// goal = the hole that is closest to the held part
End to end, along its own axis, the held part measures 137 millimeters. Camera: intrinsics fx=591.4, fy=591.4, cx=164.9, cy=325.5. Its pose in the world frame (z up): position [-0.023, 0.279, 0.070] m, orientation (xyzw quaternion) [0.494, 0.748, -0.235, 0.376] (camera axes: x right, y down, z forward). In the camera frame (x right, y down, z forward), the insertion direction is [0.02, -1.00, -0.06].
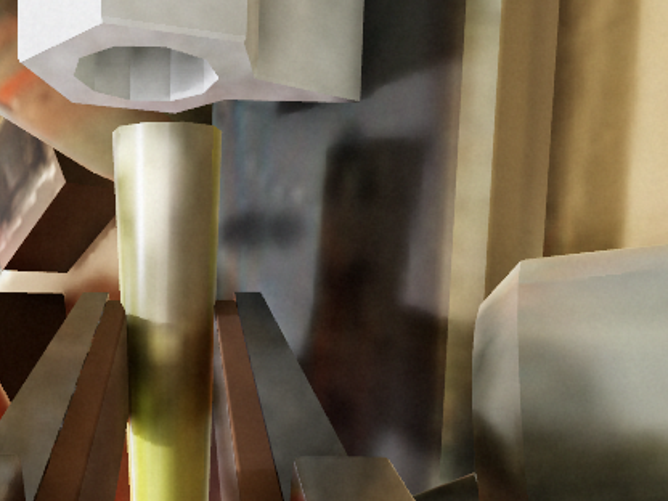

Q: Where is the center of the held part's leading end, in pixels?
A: [167, 131]
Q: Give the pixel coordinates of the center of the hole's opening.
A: [145, 77]
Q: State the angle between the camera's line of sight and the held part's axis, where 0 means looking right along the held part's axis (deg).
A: 82
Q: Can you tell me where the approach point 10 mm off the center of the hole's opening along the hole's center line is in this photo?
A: [144, 152]
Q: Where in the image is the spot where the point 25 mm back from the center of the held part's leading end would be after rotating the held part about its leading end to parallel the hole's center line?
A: [163, 321]
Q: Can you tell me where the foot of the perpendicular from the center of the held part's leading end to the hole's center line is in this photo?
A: [144, 135]
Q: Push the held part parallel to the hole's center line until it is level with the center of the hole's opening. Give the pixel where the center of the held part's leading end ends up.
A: [168, 71]
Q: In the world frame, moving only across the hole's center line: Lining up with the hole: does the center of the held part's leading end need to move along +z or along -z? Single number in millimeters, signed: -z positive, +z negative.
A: -1.0
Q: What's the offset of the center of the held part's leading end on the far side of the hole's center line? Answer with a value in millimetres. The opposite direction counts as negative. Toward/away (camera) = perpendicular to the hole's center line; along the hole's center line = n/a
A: -2.4
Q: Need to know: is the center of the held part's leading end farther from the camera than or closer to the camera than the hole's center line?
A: Closer
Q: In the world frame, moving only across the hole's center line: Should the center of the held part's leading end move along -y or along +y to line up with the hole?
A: -y
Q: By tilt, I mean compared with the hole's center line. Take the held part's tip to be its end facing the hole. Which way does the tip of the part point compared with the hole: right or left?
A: Left
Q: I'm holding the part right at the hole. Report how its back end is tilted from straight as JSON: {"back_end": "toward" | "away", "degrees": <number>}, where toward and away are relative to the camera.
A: {"back_end": "away", "degrees": 6}
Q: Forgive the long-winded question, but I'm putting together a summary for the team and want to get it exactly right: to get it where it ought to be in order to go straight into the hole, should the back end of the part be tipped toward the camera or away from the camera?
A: Toward
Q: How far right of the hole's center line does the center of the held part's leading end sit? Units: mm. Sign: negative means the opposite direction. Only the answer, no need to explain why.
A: 3.0
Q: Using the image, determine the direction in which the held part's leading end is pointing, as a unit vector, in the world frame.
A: [-0.96, -0.28, 0.09]
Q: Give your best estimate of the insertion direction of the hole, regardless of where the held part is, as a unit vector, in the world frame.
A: [-0.94, -0.35, 0.00]
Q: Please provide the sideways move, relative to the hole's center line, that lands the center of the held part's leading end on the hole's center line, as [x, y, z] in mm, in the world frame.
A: [1.3, -3.4, 1.0]
